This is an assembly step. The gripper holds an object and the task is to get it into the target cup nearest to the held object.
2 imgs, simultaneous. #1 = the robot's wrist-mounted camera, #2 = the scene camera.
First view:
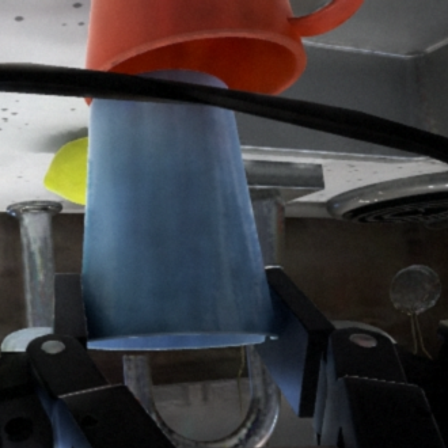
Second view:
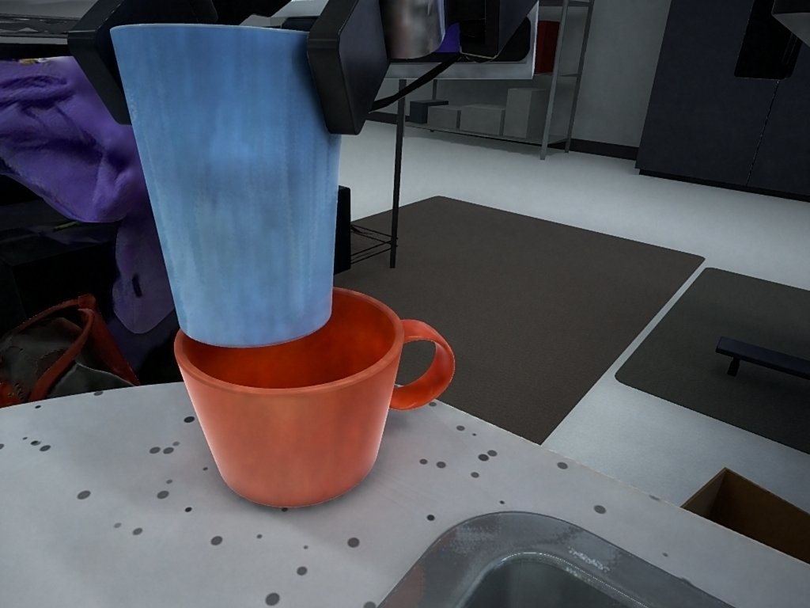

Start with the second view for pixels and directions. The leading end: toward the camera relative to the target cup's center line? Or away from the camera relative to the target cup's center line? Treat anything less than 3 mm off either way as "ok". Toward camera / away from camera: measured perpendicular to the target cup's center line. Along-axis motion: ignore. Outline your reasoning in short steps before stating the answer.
The second view: leading end at x=258, y=317, target cup at x=293, y=328
The first view: leading end at x=158, y=101, target cup at x=190, y=86
Let g be the gap along the axis, d the offset away from the second view's camera, and s the offset to the right in the second view
s ≈ -8.7 mm
In the second view it looks 3.4 mm out along the axis: 0.88 g + 0.47 d + 0.02 s = 3.4
In the first view it looks 2.7 mm out along the axis: 0.93 g - 0.36 d - 0.09 s = 2.7
Solving: g = 2.9 mm, d = 2.2 mm
So: ok

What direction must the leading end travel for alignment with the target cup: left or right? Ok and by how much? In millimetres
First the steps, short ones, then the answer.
Leading end at x=258, y=317, target cup at x=293, y=328
Gap along the axis ≈ 2.9 mm
Pushed straight in, it lands at x=258, y=327
Its miss has a component of 34.1 px left
Scale that way ≈ 3.91 px/mm
Offset = 34.1 / 3.91 = 8.7 mm
So: right, 8.7 mm

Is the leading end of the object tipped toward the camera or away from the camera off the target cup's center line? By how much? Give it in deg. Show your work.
Leading end at x=258, y=317
50 mm back along its center line: x=241, y=114
If it were straight, that would be at x=240, y=115
The difference has a component of 2.3 px away from the camera
At about 0.58 px/mm, that's 2.3 / 0.58 = 4.0 mm
Its back end leans asin(4.0 / 50) = 5° that way, so its leading end points toward the camera
So: toward, 5 degrees
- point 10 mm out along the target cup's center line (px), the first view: x=194, y=121
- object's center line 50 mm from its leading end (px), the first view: x=170, y=281
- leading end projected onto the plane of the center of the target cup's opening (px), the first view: x=157, y=91

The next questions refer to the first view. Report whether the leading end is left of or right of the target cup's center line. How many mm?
left, 9.0 mm

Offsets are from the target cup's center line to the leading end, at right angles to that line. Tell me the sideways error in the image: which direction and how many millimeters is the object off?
Left, 9.0 mm
